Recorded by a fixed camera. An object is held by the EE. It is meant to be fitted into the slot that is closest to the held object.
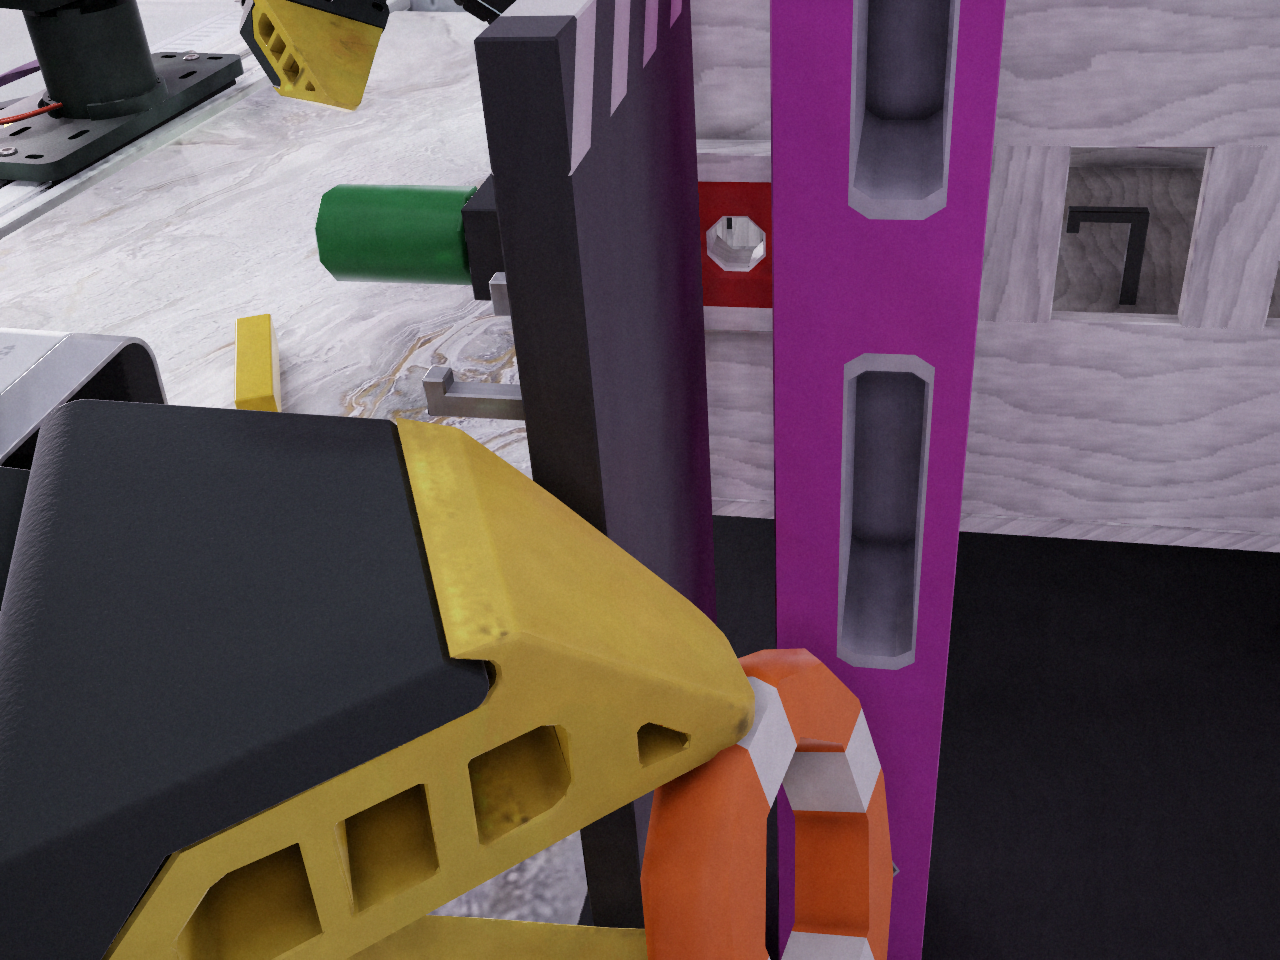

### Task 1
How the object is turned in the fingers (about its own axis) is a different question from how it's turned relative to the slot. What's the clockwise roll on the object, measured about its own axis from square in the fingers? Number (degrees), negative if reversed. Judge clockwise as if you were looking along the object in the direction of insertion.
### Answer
-19
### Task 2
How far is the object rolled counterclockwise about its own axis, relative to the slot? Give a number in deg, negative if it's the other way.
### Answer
17
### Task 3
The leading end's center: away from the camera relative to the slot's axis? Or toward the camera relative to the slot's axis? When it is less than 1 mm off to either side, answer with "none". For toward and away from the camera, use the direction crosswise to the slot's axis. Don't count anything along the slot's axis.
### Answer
Away
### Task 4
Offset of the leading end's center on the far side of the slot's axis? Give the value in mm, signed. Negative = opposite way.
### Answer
7.4
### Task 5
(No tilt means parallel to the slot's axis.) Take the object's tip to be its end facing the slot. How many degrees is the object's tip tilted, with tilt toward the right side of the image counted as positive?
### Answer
11°
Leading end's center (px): (838, 728)
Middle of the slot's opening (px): (881, 524)
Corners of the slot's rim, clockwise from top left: (848, 369), (930, 372), (911, 658), (840, 652)
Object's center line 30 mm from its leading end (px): (761, 927)
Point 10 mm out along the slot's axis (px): (878, 569)
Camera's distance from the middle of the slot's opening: 17.9 cm
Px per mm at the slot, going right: 7.5
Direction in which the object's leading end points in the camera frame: [0.38, -0.52, 0.76]
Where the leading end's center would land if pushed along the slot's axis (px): (853, 565)
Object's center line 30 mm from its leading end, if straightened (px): (818, 941)
